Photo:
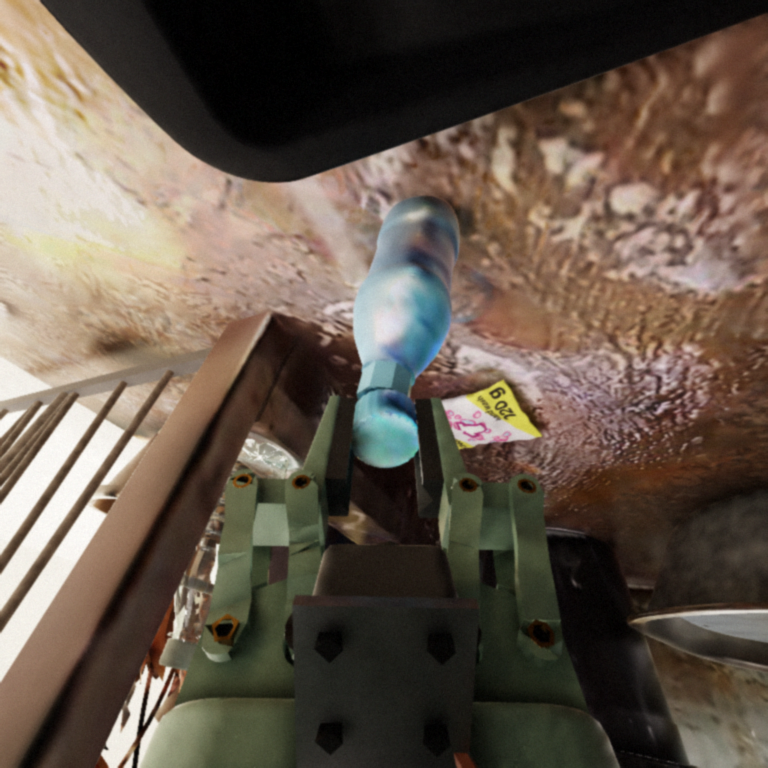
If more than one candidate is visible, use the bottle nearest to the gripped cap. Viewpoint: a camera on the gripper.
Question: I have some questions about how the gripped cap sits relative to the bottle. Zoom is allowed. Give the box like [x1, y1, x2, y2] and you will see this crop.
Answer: [330, 360, 460, 490]
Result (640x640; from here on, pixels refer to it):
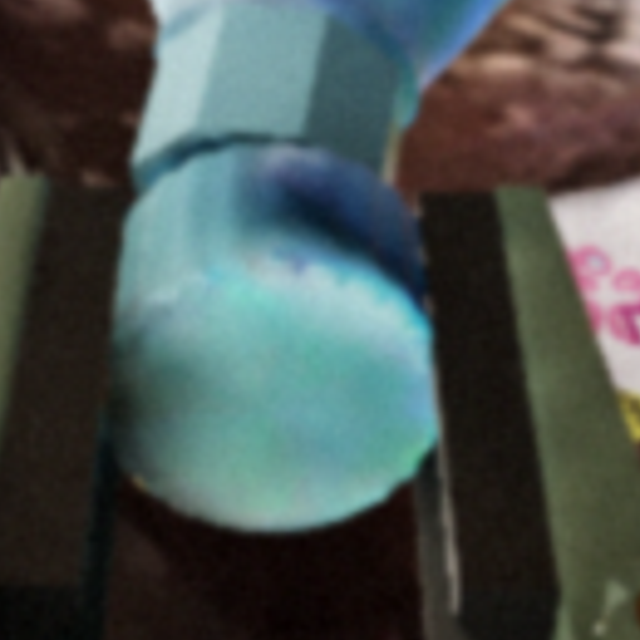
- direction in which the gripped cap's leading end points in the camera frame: [0.01, -0.51, 0.86]
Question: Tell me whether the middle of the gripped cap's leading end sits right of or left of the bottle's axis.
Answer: right
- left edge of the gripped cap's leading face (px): (109,254)
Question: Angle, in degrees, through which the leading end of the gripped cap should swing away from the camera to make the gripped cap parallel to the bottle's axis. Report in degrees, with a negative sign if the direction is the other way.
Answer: -22.7
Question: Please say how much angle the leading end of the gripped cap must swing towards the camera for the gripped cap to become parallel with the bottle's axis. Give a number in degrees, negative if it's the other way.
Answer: +22.7
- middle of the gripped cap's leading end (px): (272,278)
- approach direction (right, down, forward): [0.17, -0.78, 0.61]
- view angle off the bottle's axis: 55.6°
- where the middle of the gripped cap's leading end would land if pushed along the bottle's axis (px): (285,215)
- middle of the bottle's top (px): (257,209)
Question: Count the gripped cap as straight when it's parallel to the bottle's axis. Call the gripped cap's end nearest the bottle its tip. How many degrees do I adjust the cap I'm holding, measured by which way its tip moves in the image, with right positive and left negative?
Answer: 6.4°
